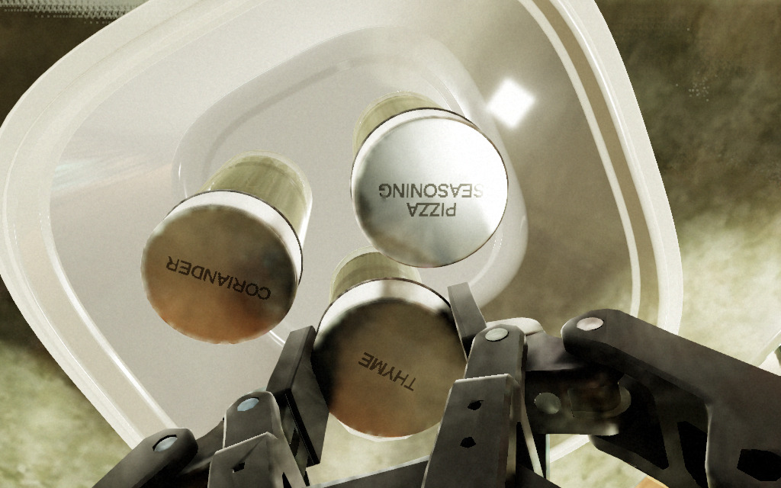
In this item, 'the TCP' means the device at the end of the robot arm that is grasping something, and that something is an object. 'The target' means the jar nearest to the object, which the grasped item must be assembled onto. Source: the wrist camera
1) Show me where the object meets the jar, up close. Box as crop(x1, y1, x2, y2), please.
crop(200, 158, 530, 488)
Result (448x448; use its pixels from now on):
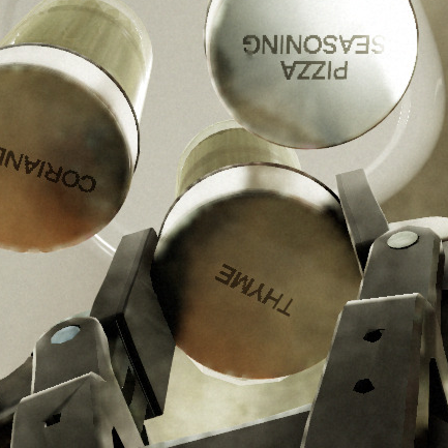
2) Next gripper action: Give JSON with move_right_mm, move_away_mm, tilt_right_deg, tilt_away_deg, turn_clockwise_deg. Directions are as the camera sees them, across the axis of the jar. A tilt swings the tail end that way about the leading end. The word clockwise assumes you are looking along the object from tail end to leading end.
{"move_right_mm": -2.8, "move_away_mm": 20.6, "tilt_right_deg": 5, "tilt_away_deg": 4, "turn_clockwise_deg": 0}
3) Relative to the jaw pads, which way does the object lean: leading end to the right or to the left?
Right
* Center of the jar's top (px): (253, 321)
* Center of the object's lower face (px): (258, 256)
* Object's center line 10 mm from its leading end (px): (257, 279)
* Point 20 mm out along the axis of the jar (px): (260, 378)
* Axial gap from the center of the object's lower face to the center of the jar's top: 0.5 cm
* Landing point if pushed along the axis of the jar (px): (256, 244)
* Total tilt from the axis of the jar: 6.5°
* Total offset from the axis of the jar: 2.1 cm
